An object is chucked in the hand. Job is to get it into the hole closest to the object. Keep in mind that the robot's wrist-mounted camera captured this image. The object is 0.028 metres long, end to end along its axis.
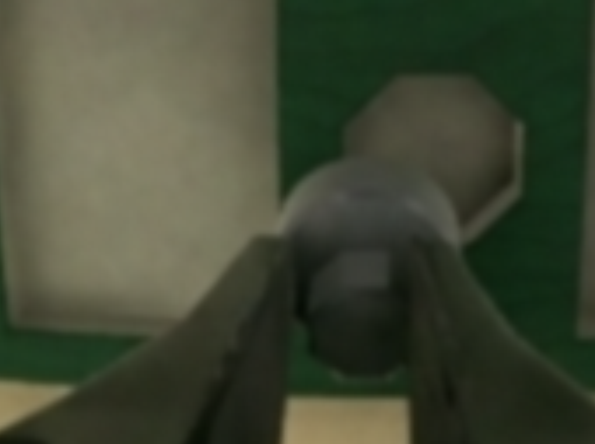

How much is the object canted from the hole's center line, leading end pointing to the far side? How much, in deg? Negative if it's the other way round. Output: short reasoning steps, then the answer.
If it were straight, the object would be seen about 21° from end-on
It's seen about 28° from end-on
Its back end leans 28 - 21 = 7° to the far side, so its leading end points to the near side
Answer: -7
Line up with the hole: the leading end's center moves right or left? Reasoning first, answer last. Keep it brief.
Leading end at [368, 234], hole at [434, 163]
Gap along the axis ≈ 21.2 mm
Pushed straight in, it lands at [368, 188]
Its miss has a component of 66.8 px left
Scale that way ≈ 6.13 px/mm
Offset = 66.8 / 6.13 = 10.9 mm
Answer: right
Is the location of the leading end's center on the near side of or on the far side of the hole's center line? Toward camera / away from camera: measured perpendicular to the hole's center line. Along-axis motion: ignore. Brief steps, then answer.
Leading end at [368, 234], hole at [434, 163]
Gap along the axis ≈ 21.2 mm
Pushed straight in, it lands at [368, 188]
Its miss has a component of 20.3 px to the far side
Scale that way ≈ 5.79 px/mm
Offset = 20.3 / 5.79 = 3.5 mm
Answer: far side
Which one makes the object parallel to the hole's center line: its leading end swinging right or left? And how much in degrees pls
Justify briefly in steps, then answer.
Leading end at [368, 234]
20 mm back along its center line: [365, 306]
If it were straight, that would be at [367, 288]
The difference has a component of 3.5 px left
At about 7.77 px/mm, that's 3.5 / 7.77 = 0.5 mm
Its back end leans asin(0.5 / 20) = 1° that way, so its leading end points right
Answer: 1° left
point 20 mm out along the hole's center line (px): [441, 203]
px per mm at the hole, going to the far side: 5.8
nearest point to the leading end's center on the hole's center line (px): [441, 206]
